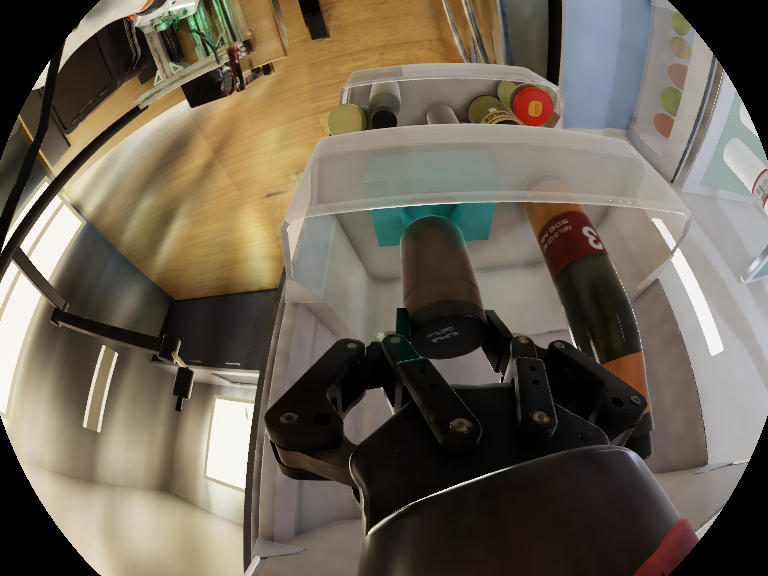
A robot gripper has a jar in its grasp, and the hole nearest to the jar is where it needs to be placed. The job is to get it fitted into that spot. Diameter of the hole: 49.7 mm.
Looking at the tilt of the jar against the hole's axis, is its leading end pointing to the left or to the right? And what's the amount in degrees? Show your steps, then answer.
Leading end at (430, 239)
50 mm back along its center line: (439, 286)
If it were straight, that would be at (437, 293)
The difference has a component of 3.1 px to the right
At about 1.49 px/mm, that's 3.1 / 1.49 = 2.1 mm
Its rear end leans asin(2.1 / 50) = 2° that way, so its leading end points to the left
Final answer: 2 deg left

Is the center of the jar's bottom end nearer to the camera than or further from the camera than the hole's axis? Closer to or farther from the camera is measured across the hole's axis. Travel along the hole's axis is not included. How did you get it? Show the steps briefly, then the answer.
Leading end at (430, 239), hole at (432, 215)
Gap along the axis ≈ 20.1 mm
Pushed straight in, it lands at (428, 221)
Its miss has a component of 5.8 px further from the camera
Scale that way ≈ 0.89 px/mm
Offset = 5.8 / 0.89 = 6.5 mm
Final answer: Further

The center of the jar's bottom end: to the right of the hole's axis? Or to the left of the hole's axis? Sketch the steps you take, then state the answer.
Leading end at (430, 239), hole at (432, 215)
Gap along the axis ≈ 20.1 mm
Pushed straight in, it lands at (428, 221)
Its miss has a component of 4.2 px to the left
Scale that way ≈ 1.21 px/mm
Offset = 4.2 / 1.21 = 3.5 mm
Final answer: Left

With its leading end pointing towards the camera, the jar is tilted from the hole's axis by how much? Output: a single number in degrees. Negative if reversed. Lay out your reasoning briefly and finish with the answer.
If it were straight, the jar would be seen about 47° from end-on
It's seen about 38° from end-on
Its rear end leans 47 - 38 = 9° nearer to the camera, so its leading end points further from the camera
Final answer: -9

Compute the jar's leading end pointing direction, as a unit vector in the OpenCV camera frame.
[0.01, -0.74, 0.68]
